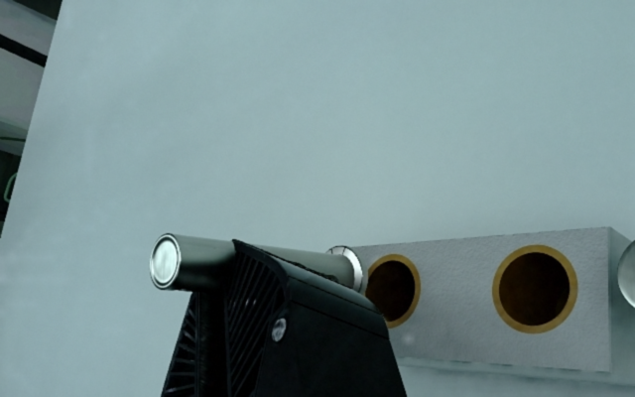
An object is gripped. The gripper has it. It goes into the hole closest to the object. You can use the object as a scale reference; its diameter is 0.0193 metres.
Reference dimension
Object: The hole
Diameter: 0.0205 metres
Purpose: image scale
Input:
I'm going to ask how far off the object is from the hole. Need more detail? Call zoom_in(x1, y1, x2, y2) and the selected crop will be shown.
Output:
zoom_in(70, 37, 430, 397)
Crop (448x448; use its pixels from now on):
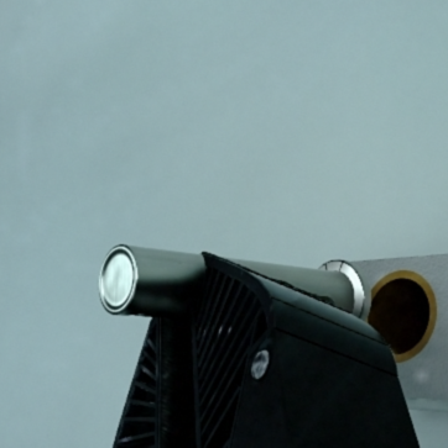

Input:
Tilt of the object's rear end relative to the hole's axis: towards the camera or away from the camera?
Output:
Towards

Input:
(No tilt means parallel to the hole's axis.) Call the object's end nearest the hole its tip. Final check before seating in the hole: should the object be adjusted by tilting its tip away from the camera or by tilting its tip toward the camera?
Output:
It should be adjusted by tilting its tip 2° toward the camera.

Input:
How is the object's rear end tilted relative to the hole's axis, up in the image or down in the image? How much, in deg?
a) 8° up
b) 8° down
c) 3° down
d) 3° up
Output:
b

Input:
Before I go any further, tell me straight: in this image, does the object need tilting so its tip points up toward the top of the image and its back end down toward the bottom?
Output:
No

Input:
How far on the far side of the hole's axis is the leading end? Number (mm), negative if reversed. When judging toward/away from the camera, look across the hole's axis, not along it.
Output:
-0.4

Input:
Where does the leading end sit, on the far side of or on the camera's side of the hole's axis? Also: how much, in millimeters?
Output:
0.4 mm to the camera's side

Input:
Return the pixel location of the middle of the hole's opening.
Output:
[397, 315]

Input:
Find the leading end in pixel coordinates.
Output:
[341, 299]

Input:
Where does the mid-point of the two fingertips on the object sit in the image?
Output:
[237, 287]

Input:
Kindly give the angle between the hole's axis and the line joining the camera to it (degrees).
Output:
39

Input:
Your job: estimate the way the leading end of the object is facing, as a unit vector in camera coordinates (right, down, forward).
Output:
[0.70, 0.15, 0.70]

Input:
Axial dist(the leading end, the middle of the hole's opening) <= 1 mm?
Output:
No

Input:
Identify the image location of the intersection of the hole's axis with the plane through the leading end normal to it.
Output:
[341, 298]

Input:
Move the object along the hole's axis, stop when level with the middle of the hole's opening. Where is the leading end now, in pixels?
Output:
[398, 316]
